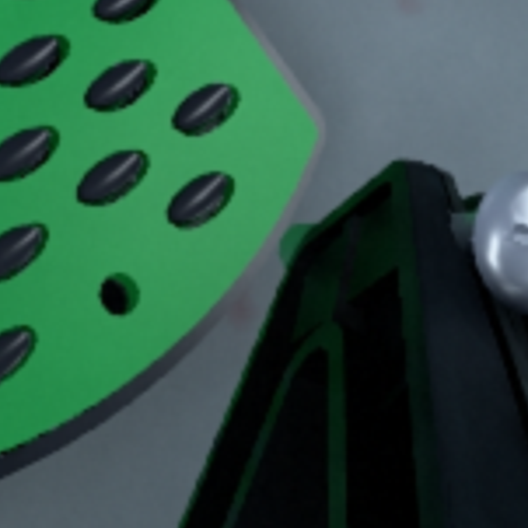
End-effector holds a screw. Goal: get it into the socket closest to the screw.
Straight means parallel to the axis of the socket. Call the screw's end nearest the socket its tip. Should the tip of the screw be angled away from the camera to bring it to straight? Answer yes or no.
no
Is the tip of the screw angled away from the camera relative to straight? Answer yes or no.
yes
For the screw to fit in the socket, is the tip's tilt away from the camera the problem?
Yes
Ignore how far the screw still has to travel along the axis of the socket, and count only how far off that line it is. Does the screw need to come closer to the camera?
No.
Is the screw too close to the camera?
Yes.
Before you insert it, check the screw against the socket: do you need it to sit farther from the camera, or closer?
Farther
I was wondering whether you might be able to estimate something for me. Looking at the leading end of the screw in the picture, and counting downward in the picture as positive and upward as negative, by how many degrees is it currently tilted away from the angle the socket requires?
-9°
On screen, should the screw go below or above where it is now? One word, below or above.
above
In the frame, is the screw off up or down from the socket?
down
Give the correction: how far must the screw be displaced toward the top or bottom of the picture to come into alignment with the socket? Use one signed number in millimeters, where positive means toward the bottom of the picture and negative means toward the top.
-3.1 mm
